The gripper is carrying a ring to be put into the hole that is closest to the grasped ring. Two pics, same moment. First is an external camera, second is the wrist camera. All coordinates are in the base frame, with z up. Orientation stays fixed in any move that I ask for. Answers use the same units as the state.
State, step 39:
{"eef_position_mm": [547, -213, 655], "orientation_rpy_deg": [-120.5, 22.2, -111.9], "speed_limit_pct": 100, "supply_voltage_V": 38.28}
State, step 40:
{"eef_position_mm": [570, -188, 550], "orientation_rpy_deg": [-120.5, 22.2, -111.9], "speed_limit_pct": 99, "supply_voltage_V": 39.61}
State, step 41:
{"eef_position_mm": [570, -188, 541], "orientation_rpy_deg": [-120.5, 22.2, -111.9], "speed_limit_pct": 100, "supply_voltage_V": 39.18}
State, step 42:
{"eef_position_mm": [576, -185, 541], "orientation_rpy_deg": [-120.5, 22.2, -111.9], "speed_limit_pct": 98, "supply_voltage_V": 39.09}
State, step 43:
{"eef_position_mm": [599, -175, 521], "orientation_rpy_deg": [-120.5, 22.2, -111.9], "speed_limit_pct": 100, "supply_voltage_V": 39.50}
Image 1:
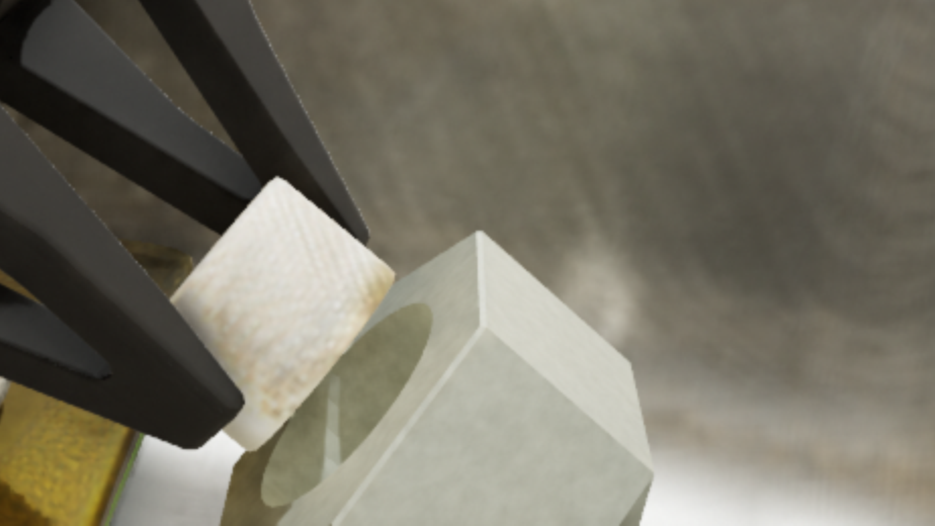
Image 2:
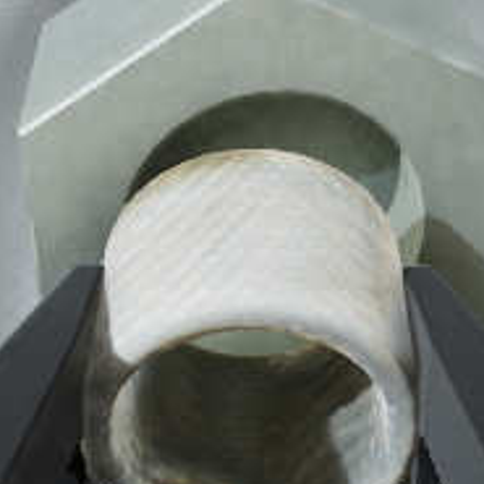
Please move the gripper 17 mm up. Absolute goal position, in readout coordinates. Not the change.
[599, -175, 538]
